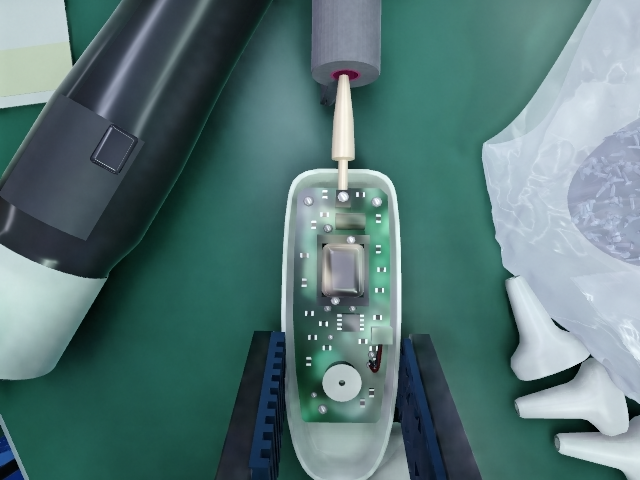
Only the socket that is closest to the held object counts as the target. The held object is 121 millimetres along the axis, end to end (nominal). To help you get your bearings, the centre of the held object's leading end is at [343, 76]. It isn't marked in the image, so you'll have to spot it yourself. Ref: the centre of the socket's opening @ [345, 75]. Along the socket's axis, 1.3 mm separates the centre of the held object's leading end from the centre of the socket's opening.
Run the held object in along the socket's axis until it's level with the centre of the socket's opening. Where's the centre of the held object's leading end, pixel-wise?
[343, 72]
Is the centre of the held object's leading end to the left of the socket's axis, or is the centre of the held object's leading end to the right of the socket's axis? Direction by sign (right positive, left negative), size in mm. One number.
-0.5
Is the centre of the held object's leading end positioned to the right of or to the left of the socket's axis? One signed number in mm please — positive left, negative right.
0.5
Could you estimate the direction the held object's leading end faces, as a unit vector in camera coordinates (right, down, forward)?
[0.01, -1.00, 0.02]
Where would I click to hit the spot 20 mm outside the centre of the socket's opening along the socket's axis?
[344, 141]
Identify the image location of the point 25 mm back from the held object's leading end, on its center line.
[343, 160]
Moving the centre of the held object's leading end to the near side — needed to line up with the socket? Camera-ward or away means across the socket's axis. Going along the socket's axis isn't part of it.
no
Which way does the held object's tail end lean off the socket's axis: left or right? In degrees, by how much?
0°
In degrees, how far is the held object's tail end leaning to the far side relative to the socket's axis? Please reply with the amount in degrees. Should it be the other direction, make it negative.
-1
